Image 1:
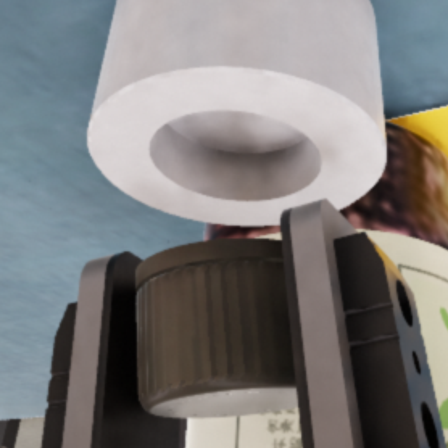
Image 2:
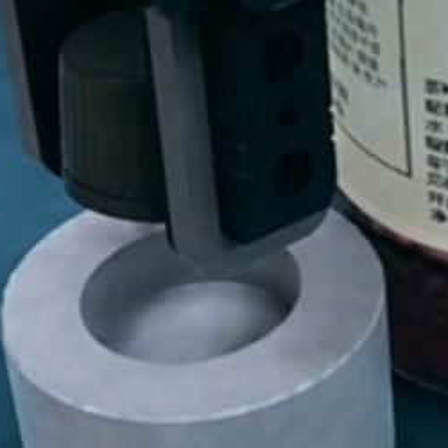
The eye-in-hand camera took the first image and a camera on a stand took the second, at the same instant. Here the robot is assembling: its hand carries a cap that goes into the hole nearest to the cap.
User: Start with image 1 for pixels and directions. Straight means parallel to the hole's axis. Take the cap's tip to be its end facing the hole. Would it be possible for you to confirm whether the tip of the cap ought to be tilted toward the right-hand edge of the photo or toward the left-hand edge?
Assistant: It ought to be tilted toward the right-hand edge.
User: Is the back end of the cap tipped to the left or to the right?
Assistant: right
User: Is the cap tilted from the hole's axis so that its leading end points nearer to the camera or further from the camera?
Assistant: nearer
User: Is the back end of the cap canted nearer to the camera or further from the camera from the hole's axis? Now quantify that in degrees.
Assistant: 6.6° further
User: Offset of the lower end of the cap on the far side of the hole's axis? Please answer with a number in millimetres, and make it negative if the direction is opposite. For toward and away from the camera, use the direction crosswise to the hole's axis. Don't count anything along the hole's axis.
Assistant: -0.4
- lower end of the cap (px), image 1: (227, 267)
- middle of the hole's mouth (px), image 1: (235, 159)
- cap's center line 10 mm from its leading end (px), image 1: (232, 333)
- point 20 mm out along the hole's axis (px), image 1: (227, 266)
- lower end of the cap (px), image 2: (172, 174)
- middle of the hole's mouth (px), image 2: (190, 290)
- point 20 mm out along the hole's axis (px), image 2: (175, 175)
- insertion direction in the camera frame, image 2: [0.11, 0.79, 0.60]
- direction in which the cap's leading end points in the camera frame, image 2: [0.01, 0.89, 0.46]
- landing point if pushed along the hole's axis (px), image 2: (187, 291)
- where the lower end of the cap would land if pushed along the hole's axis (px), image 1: (234, 158)
